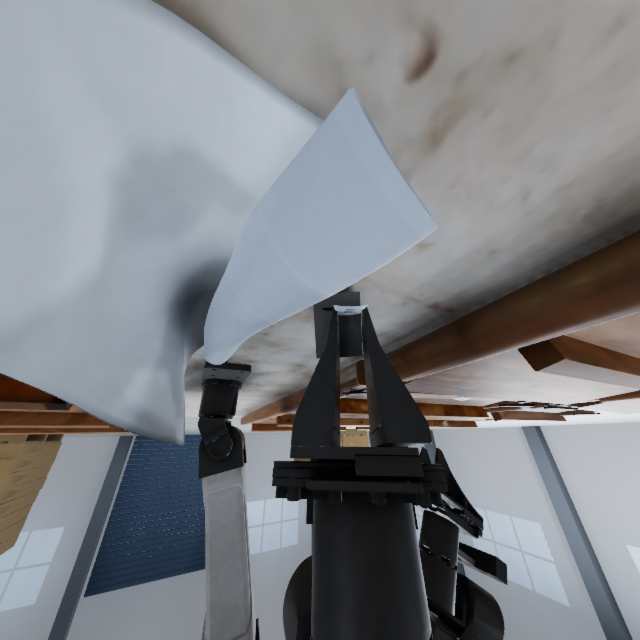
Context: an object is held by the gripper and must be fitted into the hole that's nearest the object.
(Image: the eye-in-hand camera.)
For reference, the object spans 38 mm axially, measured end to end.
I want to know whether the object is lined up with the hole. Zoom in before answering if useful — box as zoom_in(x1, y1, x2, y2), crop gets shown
zoom_in(300, 270, 400, 370)
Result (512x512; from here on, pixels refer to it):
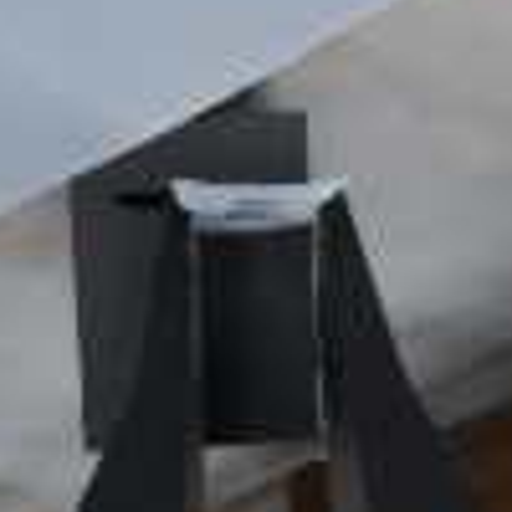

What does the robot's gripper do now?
Swing the object's rear end 3° to the right and 9° toward the bottom of the picture, pivoting on its leading end. Move the object 9.9 mm to the left and 3.9 mm toward the top of the picture. Then slide it straight in.

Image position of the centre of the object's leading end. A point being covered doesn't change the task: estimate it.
(250,227)

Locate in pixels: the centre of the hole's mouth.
(180,199)

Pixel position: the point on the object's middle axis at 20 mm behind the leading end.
(258,207)

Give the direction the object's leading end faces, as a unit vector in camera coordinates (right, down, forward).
[0.08, 0.10, 0.99]

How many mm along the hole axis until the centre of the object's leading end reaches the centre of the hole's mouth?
Can't tell exactly from nearly end-on: probably 0 to 13 mm. A side view would help.

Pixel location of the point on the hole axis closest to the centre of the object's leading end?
(180,199)

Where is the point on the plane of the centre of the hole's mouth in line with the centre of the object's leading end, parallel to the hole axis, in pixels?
(249,227)
